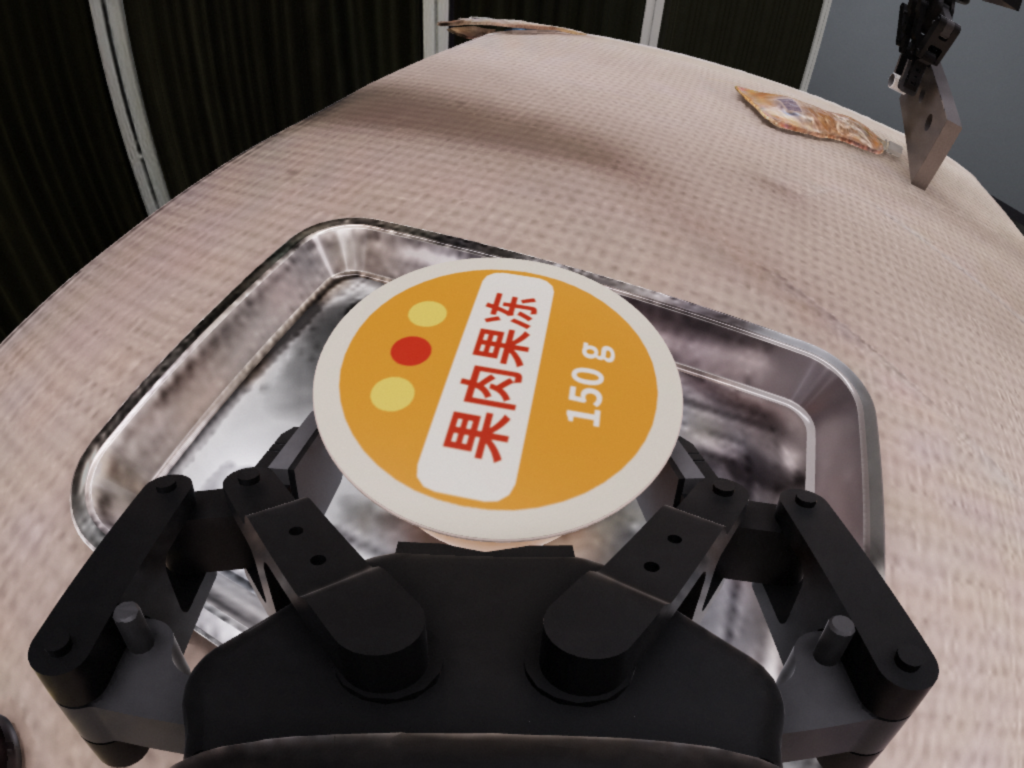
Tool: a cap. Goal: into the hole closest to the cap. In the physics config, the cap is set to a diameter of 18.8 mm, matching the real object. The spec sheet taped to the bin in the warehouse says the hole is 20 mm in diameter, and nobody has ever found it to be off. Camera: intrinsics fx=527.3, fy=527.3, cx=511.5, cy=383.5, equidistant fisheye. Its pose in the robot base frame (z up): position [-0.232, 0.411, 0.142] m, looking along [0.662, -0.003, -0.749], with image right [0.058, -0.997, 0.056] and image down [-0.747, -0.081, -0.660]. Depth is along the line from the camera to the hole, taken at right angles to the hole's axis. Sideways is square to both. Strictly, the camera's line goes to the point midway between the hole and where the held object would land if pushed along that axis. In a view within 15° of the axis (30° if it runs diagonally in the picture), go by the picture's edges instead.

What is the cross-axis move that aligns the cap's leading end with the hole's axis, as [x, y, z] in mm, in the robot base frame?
[0.3, -0.1, 0.3]
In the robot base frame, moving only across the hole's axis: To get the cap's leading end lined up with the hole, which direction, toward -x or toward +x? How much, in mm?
Can't tell exactly from this view: somewhere between 2.0 mm -x and 15.0 mm +x. A closer look or another angle would help.
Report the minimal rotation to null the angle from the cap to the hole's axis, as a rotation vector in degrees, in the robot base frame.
[-2, 1, -9]
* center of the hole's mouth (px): (922, 94)
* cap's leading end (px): (906, 87)
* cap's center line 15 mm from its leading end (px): (895, 82)
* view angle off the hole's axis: 74 degrees
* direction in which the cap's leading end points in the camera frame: [0.95, 0.29, -0.13]
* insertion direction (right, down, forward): [0.89, 0.37, -0.26]
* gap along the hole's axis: 19.8 mm
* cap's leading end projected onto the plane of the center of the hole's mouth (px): (921, 95)
